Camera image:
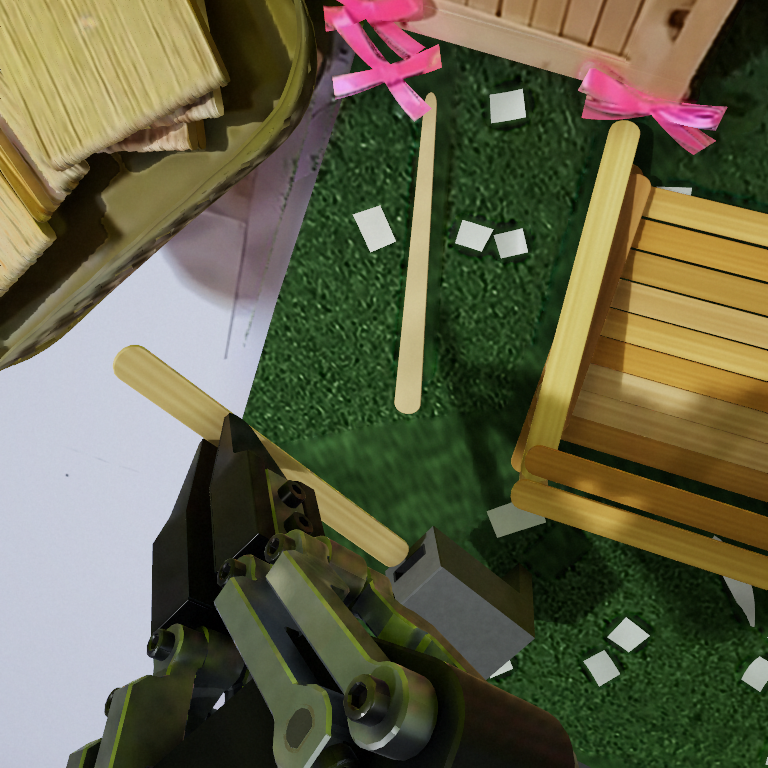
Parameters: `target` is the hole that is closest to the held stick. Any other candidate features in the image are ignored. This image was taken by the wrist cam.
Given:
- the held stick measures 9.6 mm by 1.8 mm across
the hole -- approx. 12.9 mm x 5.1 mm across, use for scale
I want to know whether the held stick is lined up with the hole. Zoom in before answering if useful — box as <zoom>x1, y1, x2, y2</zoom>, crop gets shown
<zoom>260, 430, 420, 590</zoom>
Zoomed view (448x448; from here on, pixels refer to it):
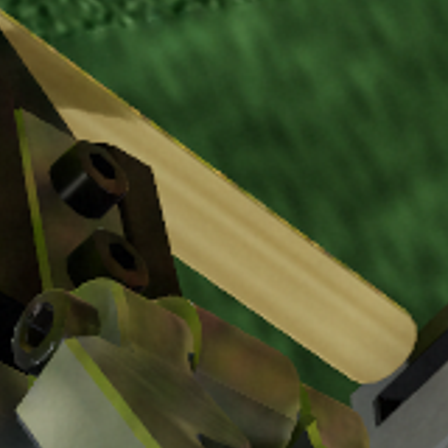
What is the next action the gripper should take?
Swing the held stick's tail end 16 deg to the far side, pivoting on its leading end. Twist it 13 deg clockwise, as seen from its tail end. Then slide it straight in.
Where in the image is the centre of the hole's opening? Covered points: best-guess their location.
(418, 372)
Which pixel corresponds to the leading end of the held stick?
(400, 360)
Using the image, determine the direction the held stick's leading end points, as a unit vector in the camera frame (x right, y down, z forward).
[0.63, 0.57, 0.53]
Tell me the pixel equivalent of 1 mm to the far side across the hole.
3.9
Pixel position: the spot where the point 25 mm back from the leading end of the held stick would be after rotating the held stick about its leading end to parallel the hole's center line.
(233, 233)
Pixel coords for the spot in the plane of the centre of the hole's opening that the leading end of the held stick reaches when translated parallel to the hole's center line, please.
(416, 372)
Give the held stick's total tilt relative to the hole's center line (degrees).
16
